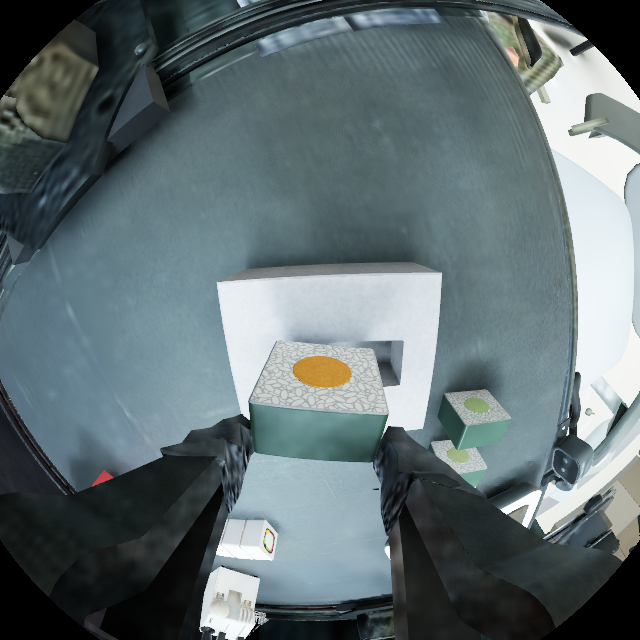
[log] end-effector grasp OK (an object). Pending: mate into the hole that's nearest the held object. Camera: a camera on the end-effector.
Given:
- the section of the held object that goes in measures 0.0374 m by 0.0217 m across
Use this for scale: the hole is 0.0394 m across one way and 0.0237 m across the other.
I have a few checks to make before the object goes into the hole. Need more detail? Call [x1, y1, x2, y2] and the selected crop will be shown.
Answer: [190, 240, 460, 510]
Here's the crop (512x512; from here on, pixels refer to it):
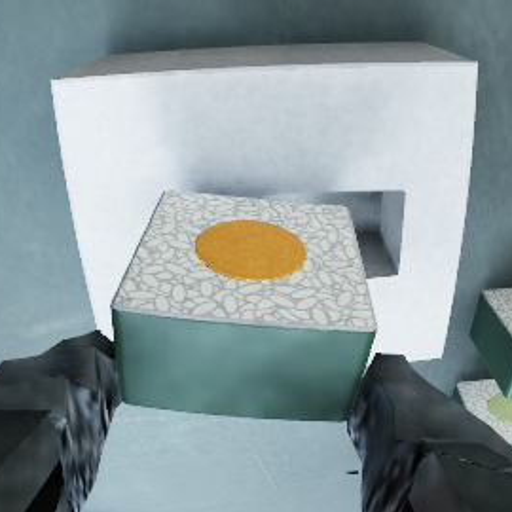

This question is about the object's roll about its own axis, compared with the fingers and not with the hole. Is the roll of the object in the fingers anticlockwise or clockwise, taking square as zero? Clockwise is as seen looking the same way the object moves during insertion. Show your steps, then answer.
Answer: Across its leading end, its midline runs from [163, 232] to [340, 248]
Square in the fingers, that would run from [163, 229] to [339, 251]
So it's rolled about 2° anticlockwise
=> anticlockwise

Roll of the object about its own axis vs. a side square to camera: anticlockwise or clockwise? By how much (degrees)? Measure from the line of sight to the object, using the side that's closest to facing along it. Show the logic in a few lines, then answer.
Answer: Across its leading end, its midline runs from [163, 232] to [340, 248]
Square to the camera, that would run from [163, 233] to [340, 247]
So it's rolled about 1° clockwise
=> clockwise, 1°

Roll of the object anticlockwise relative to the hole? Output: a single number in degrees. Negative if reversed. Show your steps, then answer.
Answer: Across its leading end, its midline runs from [163, 232] to [340, 248]
Matched to the hole, that would run from [164, 242] to [341, 238]
So it's rolled about 7° clockwise
=> -7

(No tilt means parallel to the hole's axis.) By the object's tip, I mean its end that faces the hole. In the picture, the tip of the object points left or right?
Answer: right

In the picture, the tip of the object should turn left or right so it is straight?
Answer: left

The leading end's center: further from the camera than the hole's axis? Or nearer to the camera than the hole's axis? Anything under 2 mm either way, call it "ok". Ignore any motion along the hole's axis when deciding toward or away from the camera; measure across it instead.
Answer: nearer

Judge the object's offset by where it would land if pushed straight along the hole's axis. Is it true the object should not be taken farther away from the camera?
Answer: No

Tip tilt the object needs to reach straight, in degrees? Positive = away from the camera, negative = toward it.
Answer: +4°

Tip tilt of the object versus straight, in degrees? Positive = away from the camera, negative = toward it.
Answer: -4°

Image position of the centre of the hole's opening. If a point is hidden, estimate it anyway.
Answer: [320, 239]

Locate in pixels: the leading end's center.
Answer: [251, 241]

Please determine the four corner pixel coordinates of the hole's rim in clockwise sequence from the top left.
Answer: [232, 195], [406, 188], [398, 277], [238, 285]

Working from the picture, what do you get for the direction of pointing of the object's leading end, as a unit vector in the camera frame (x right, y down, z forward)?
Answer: [0.05, -0.37, 0.93]

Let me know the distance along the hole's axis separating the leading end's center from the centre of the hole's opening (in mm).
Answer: 11.2 mm

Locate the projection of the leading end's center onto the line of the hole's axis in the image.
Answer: [325, 263]

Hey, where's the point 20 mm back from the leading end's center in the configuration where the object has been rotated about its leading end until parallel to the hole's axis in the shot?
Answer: [249, 295]

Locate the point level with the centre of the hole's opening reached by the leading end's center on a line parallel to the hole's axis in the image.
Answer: [252, 218]
